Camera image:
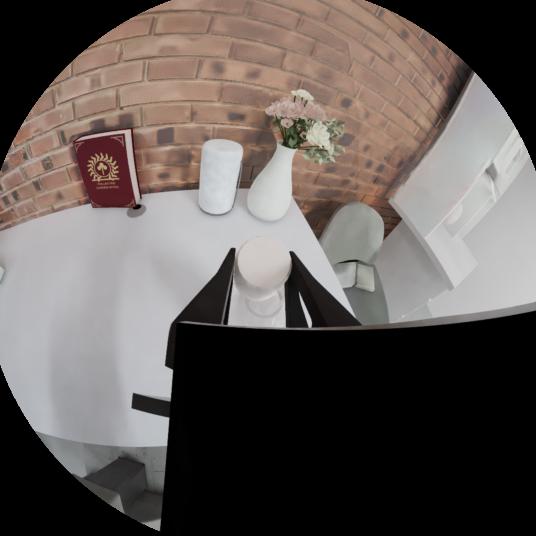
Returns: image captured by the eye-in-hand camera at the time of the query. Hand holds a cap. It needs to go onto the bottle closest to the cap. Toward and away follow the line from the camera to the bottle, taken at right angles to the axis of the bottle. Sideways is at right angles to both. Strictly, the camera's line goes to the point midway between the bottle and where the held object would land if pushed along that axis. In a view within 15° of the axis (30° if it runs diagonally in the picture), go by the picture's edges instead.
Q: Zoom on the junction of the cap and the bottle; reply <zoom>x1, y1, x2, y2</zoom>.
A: <zoom>180, 210, 300, 330</zoom>
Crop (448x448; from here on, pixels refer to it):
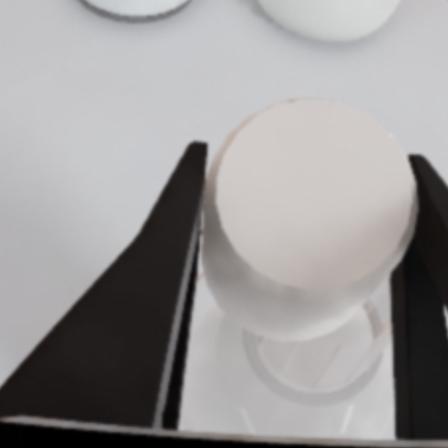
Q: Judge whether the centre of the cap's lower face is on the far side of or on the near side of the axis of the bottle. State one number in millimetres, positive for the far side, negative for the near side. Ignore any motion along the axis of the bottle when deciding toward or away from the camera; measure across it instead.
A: -9
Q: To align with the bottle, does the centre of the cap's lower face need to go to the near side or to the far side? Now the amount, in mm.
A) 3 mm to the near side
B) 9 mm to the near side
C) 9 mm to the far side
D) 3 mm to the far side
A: C
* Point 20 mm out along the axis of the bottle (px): (371, 234)
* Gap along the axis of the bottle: 16 mm
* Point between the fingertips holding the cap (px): (303, 171)
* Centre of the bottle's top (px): (344, 282)
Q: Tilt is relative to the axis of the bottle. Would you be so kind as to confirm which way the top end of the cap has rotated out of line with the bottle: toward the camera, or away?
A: Toward
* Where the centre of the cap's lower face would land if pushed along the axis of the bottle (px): (276, 287)
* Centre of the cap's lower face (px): (292, 248)
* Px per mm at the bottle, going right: 4.5
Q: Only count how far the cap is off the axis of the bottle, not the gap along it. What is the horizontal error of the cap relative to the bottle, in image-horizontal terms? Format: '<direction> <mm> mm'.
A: left 13 mm
